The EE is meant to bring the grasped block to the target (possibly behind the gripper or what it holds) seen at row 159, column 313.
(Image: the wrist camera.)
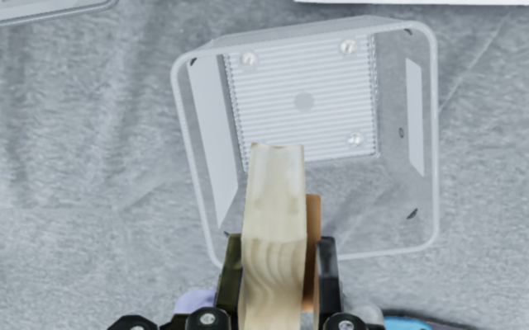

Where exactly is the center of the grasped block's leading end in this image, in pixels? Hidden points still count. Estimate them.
(275, 194)

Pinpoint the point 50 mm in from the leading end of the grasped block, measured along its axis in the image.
(271, 292)

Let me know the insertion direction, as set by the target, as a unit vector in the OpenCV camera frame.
[0.01, -0.42, 0.91]

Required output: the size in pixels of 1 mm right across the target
2.5

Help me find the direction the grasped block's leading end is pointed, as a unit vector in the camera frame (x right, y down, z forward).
[0.04, -0.60, 0.80]

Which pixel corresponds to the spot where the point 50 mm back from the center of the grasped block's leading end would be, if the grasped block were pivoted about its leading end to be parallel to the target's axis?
(276, 268)

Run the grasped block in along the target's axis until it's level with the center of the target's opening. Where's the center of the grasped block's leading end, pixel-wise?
(275, 182)

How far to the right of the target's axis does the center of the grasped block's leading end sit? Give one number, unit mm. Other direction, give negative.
-16

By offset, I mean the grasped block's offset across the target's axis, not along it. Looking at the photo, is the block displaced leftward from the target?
Yes

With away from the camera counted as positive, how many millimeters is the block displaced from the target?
9 mm

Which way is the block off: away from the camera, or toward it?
away

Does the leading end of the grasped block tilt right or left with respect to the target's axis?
right

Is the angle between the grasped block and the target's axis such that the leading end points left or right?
right

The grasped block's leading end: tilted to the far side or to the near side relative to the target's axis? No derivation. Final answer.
near side

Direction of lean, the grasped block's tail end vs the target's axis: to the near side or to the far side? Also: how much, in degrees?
far side, 12 degrees
